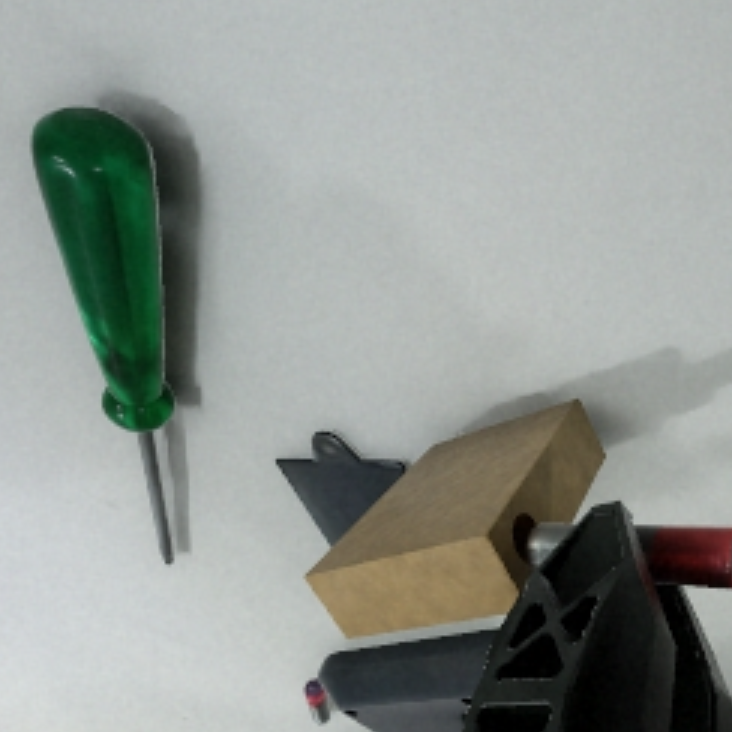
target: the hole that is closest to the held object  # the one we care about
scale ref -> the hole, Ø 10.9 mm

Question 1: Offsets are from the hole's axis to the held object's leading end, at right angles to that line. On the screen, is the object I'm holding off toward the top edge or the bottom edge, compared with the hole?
bottom

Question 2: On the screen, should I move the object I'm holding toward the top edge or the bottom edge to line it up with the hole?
top

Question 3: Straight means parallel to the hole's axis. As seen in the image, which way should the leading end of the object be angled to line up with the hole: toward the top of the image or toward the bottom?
bottom

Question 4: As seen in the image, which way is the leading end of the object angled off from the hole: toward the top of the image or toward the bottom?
top

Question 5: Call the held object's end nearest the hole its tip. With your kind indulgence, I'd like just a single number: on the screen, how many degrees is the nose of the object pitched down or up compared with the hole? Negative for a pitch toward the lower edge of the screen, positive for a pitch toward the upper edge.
+11°

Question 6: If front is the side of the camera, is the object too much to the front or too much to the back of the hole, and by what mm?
Too much to the front, 2.8 mm.

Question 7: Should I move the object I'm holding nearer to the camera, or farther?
I should move it farther.

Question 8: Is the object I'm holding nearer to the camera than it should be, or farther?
It's nearer than it should be.

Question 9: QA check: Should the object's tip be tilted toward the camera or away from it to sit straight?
The tip should be tilted 10° toward the camera.

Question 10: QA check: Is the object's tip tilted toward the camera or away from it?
The tip is tilted 10° away from the camera.
